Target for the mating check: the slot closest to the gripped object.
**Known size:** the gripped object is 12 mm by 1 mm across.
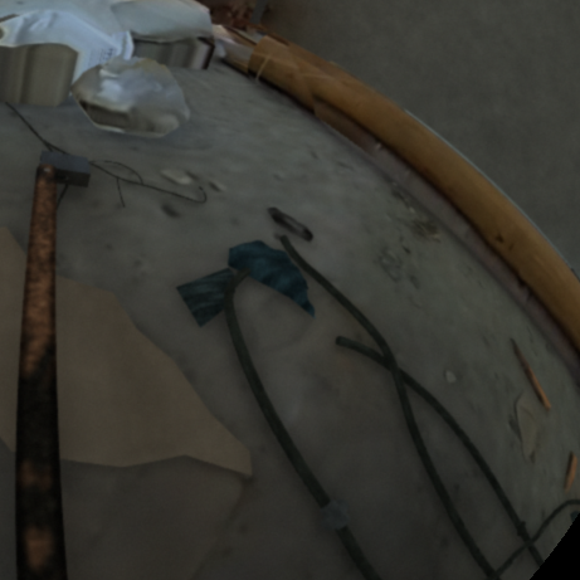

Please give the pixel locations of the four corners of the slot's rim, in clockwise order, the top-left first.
(45, 173), (66, 176), (66, 179), (45, 176)
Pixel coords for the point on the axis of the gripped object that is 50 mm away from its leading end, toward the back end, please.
(43, 213)
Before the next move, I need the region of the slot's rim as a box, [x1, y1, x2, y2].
[45, 173, 66, 179]
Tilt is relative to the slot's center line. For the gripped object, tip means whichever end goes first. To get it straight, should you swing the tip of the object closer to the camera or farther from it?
farther
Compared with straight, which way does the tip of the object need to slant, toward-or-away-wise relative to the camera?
Away from the camera
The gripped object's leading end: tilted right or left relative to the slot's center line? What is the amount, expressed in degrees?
Right, 1°
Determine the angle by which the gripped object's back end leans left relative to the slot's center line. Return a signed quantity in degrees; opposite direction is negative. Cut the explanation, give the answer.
1
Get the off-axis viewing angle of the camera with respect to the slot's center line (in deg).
23°
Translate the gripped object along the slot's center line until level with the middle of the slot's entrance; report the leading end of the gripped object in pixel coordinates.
(47, 163)
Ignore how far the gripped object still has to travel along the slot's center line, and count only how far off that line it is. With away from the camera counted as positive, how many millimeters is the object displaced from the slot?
-8.4 mm
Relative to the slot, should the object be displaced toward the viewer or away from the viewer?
Away from the viewer
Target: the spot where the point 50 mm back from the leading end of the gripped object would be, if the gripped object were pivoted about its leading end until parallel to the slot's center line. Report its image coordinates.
(45, 203)
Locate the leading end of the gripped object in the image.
(47, 164)
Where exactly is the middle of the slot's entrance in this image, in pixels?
(56, 176)
